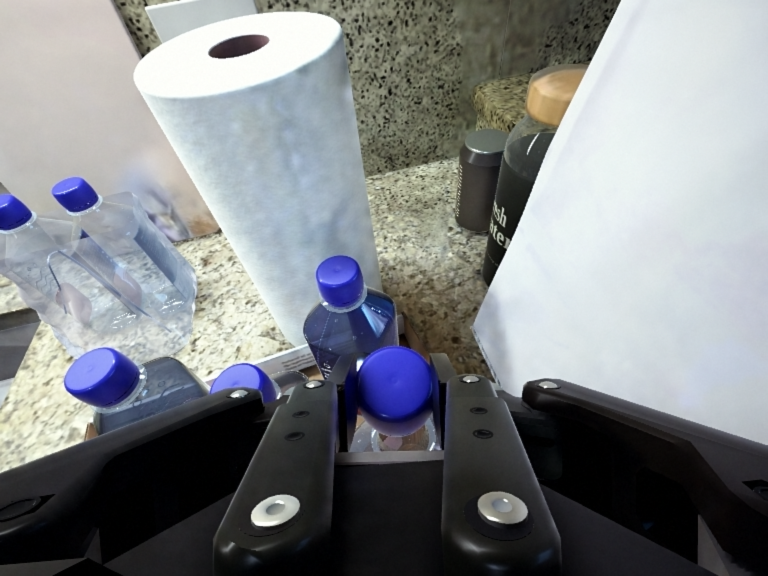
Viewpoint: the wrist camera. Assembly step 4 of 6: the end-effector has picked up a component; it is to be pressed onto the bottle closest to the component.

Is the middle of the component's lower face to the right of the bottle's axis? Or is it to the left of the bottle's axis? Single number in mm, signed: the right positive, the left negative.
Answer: -0.1
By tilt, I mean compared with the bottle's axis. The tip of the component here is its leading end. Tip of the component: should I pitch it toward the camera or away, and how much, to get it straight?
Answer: Toward, 4°
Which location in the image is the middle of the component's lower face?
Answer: [396, 400]
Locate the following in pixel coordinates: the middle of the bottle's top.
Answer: [400, 424]
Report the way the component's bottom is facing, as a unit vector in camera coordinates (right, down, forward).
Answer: [0.06, 0.58, 0.81]
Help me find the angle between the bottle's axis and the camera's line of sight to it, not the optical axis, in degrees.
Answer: 18
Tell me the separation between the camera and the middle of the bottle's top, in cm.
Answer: 18.0 cm
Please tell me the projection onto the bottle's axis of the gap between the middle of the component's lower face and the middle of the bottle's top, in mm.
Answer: 30.0
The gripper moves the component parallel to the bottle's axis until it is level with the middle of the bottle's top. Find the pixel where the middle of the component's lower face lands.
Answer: [400, 424]
